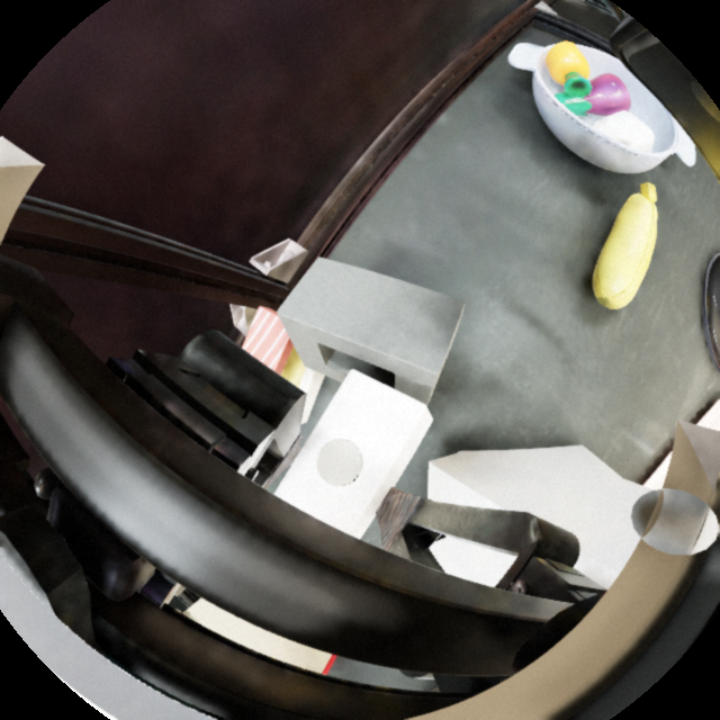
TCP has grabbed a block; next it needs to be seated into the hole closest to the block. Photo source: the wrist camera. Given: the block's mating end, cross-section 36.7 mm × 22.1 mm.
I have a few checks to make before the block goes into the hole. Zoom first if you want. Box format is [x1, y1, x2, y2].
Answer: [240, 240, 560, 560]
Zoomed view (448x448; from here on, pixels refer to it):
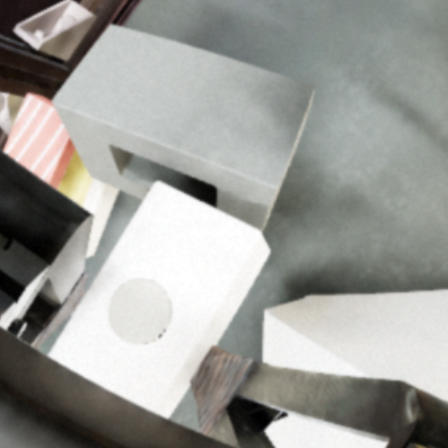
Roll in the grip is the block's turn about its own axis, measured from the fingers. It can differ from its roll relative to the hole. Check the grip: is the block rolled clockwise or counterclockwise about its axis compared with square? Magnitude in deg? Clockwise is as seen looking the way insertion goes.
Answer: Counterclockwise, 34°
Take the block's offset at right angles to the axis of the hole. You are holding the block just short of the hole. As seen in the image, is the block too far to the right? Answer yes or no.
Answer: Yes
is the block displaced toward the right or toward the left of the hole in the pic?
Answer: toward the right
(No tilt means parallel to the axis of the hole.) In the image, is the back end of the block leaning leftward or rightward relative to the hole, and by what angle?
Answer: Leftward, 4°
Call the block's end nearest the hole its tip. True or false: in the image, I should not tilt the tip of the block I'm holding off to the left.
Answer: False
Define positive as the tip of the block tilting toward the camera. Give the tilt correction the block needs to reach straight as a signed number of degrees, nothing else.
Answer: -11
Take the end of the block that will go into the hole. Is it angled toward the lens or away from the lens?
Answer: Toward the lens
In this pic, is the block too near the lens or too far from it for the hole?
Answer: Too near
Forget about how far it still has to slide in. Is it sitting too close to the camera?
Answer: Yes
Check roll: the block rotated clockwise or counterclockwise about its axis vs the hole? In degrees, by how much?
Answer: Counterclockwise, 13°
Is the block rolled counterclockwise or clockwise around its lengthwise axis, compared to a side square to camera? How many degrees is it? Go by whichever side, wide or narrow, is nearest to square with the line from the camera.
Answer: Counterclockwise, 22°
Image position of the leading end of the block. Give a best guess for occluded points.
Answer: [215, 214]
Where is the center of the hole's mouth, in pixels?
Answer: [163, 181]
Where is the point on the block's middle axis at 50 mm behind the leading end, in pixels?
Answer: [129, 355]
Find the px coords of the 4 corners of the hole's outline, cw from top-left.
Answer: [107, 143], [217, 187], [215, 216], [120, 176]
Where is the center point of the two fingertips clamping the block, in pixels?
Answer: [140, 328]
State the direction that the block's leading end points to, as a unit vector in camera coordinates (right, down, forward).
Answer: [0.52, -0.83, 0.20]
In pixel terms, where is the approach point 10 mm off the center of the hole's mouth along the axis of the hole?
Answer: [149, 206]
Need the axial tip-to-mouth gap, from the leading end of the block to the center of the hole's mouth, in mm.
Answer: 6 mm
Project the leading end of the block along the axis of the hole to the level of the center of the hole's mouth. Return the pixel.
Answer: [222, 199]
